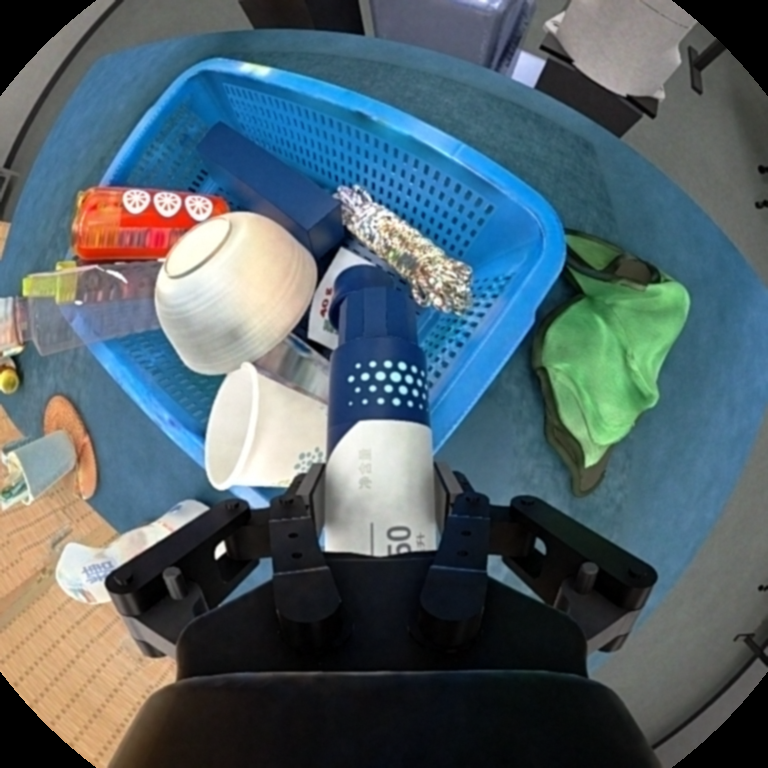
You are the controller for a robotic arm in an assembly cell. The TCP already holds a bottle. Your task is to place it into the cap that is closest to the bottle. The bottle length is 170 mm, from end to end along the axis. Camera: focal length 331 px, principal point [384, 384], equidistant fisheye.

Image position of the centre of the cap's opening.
[362, 317]

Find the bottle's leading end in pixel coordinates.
[378, 309]

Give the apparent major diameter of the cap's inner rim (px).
62 px

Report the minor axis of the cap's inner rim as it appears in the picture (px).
44 px

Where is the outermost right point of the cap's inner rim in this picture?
[393, 319]

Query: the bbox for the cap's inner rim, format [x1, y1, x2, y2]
[331, 294, 392, 338]

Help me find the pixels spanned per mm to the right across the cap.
1.4

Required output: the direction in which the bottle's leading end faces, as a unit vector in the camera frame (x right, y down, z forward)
[-0.01, -0.93, 0.37]

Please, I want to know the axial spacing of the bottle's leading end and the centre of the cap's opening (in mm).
31 mm

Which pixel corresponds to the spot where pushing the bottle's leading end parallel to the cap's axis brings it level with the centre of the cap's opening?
[379, 276]

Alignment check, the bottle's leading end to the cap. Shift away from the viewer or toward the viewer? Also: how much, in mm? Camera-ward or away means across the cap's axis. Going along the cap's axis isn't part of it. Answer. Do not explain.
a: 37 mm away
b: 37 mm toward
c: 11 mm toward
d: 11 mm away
a

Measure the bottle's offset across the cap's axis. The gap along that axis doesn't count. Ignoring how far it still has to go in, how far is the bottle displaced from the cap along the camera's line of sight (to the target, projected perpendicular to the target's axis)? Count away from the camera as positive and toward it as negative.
-37 mm

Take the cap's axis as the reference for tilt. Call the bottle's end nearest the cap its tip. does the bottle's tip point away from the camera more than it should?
no

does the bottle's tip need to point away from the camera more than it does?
yes

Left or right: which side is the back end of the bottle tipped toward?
Right

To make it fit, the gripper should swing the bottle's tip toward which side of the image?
Right
